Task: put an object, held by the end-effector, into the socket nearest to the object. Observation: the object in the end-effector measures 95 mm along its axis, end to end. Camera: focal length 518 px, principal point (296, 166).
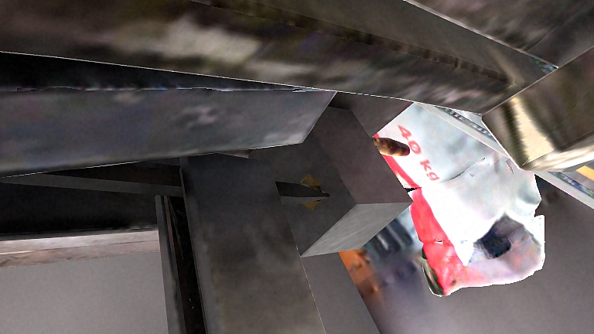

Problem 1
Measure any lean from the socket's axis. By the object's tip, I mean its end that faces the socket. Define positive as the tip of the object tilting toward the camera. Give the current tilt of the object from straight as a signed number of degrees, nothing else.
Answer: 10.6
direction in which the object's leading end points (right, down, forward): [0.80, 0.11, 0.59]

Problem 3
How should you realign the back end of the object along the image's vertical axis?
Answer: Tilt it down

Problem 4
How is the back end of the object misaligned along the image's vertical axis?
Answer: Tilted up

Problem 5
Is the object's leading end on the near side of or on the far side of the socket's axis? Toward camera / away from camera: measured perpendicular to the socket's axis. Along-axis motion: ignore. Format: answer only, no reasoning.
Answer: near side

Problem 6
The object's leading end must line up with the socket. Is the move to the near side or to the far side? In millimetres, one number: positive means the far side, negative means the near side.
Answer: 9.1
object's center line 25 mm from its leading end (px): (259, 189)
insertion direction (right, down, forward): [0.68, 0.03, 0.73]
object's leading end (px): (329, 195)
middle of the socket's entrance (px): (309, 192)
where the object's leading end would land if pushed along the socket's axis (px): (332, 195)
